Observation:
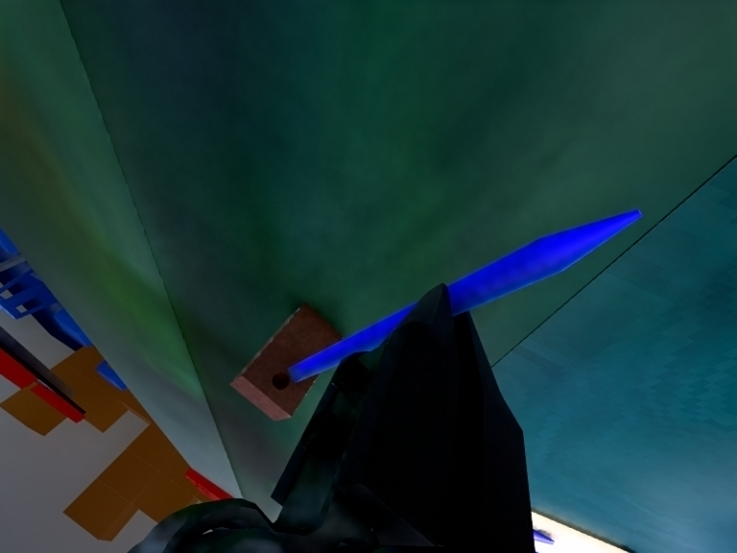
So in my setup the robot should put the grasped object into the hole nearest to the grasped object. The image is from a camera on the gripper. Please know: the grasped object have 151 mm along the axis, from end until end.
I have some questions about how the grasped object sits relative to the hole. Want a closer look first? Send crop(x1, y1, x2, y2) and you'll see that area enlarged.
crop(260, 320, 360, 420)
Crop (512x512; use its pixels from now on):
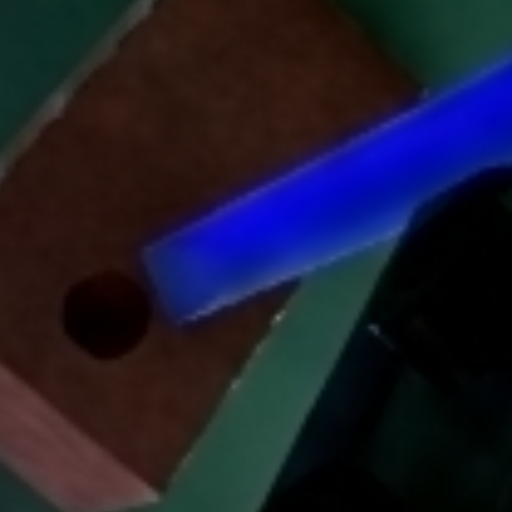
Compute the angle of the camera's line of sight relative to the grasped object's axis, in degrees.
25 degrees
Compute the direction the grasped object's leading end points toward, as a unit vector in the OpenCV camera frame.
[-0.59, 0.42, 0.69]
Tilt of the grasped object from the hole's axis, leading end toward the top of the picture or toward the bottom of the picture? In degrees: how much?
Up, 1 degree
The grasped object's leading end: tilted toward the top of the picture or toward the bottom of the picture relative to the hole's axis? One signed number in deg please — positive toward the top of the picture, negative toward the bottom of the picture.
1
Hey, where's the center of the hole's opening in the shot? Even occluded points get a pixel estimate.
(107, 312)
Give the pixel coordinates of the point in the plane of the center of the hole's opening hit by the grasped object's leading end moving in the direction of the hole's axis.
(127, 303)
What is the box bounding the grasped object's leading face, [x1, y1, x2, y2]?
[137, 247, 181, 328]
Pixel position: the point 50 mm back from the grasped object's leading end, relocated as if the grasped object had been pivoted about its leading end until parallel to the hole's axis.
(405, 165)
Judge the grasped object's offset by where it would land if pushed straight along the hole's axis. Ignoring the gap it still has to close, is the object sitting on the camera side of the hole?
No
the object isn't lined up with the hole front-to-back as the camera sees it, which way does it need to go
forward, toward the camera
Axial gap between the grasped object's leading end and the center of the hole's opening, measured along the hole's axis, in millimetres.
8.7 mm
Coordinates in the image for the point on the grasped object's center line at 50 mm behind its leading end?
(416, 167)
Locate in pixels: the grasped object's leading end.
(159, 287)
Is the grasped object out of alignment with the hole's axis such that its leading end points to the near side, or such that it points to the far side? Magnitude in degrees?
Near side, 1 degree
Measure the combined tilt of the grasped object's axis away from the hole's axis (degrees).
1 degree
